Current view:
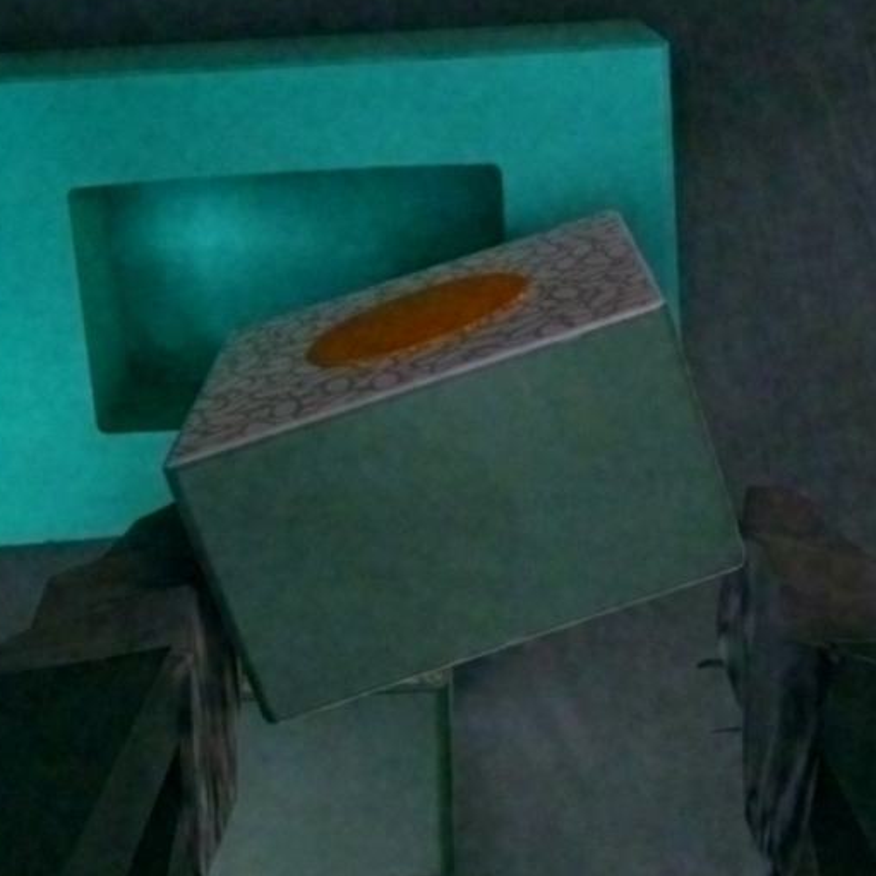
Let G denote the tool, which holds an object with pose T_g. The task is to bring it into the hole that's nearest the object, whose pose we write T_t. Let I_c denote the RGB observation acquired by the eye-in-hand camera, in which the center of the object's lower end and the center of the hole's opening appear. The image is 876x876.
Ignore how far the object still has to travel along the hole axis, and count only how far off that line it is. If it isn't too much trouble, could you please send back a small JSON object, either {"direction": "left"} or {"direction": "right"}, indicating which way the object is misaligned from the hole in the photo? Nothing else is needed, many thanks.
{"direction": "right"}
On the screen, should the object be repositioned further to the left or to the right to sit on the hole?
It should be repositioned further to the left.
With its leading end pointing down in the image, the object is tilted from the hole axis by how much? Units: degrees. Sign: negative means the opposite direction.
0
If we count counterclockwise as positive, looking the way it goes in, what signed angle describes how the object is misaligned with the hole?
15°
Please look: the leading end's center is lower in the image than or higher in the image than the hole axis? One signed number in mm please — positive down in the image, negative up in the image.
5.7
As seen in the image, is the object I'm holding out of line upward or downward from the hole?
downward
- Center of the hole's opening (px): [297, 299]
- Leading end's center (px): [458, 375]
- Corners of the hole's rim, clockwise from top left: [65, 185], [500, 158], [516, 407], [98, 437]
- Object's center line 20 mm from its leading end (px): [462, 443]
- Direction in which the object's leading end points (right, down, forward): [-0.11, -0.25, 0.96]
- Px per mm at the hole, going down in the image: 10.5
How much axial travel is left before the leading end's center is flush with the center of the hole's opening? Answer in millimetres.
Hard to tell when looking along the axis: probably 0 to 17 mm. A side view would help.
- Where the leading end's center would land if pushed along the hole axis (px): [458, 354]
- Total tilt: 1°
